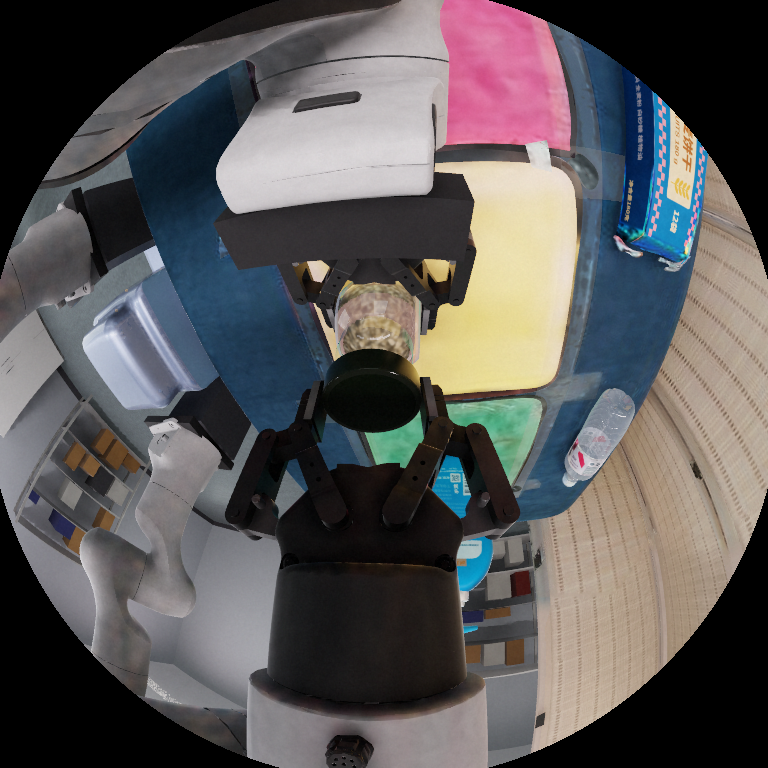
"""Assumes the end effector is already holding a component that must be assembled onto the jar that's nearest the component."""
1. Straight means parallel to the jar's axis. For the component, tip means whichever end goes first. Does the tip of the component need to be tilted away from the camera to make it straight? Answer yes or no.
yes
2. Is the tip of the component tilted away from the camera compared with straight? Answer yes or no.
no
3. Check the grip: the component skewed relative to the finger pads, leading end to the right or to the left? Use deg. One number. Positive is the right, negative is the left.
0
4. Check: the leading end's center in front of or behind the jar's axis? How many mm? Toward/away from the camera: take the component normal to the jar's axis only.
0.6 mm in front
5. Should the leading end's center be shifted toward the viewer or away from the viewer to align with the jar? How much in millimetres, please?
0.6 mm away
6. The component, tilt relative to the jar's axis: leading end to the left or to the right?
Left
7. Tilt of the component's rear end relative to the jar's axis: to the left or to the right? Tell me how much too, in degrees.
6° right
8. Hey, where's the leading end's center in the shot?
(372, 385)
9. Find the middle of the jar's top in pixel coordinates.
(375, 352)
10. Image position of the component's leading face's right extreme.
(418, 390)
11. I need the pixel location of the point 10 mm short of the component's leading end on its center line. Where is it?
(371, 396)
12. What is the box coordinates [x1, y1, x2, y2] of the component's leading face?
[325, 348, 419, 414]
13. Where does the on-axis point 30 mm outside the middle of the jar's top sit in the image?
(370, 377)
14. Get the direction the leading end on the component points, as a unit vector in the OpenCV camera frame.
[-0.01, -0.72, 0.69]
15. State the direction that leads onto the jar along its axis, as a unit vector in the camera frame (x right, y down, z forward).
[0.09, -0.66, 0.75]
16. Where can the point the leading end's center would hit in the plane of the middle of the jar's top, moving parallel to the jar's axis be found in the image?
(378, 352)
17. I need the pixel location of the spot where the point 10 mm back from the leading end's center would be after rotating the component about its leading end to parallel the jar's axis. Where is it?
(370, 395)
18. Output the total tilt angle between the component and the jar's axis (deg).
7
